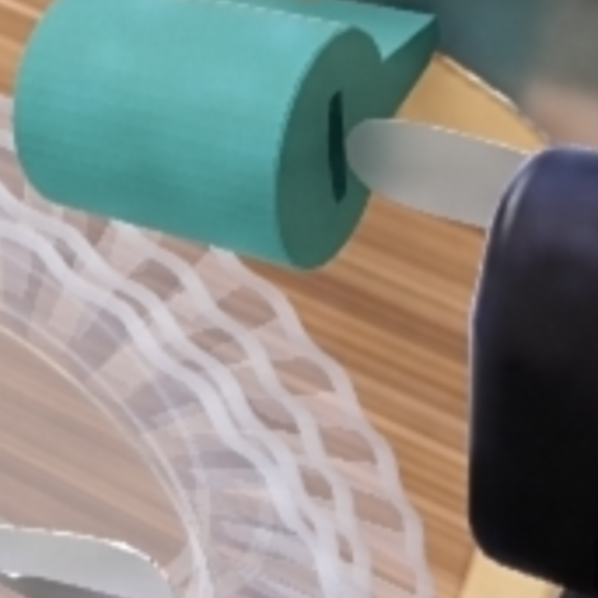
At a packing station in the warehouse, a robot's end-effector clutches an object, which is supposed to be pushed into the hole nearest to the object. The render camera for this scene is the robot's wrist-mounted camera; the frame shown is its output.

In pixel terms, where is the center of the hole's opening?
[336, 150]
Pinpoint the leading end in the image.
[346, 151]
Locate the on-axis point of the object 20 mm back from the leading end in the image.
[464, 178]
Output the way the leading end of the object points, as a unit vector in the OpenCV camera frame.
[-0.87, -0.21, 0.44]
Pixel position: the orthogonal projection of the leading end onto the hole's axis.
[354, 154]
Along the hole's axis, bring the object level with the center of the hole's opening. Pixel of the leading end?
[329, 147]
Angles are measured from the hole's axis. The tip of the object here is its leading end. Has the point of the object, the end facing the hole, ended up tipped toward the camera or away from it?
Away from it
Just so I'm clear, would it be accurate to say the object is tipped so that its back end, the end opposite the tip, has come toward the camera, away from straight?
Yes
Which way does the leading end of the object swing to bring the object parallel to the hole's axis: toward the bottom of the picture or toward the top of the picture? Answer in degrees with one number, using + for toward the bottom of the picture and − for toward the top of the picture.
0.0
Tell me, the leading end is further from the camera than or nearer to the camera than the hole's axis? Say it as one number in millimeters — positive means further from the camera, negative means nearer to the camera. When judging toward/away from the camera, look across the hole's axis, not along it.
-3
